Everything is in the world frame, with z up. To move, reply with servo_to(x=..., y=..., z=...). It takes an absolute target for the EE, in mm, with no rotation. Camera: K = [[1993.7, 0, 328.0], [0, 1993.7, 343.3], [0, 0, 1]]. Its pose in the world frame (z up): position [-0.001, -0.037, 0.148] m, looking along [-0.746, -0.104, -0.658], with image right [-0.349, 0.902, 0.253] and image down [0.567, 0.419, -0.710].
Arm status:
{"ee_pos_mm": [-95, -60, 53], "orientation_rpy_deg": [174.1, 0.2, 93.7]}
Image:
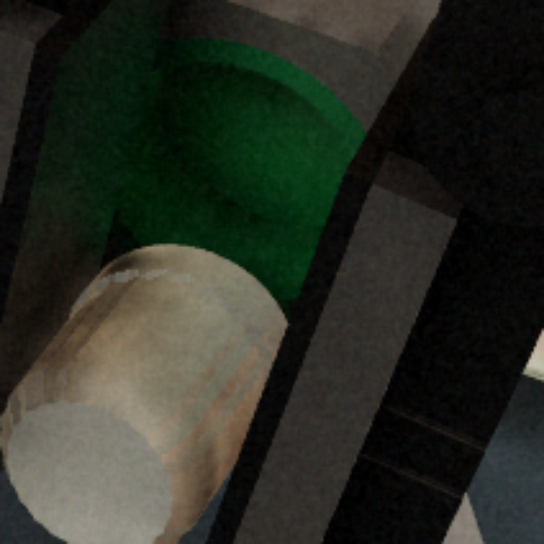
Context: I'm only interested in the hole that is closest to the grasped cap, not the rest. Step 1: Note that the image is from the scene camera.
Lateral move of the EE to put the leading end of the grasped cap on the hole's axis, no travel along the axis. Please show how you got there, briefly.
Now at [-95, -60, 53]
Move by [0, -2, 9]
x: -95 + 0 = -95
y: -60 - 2 = -62
z: 53 + 9 = 62
So: servo_to(x=-95, y=-62, z=62)
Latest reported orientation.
[174.1, 0.2, 93.7]
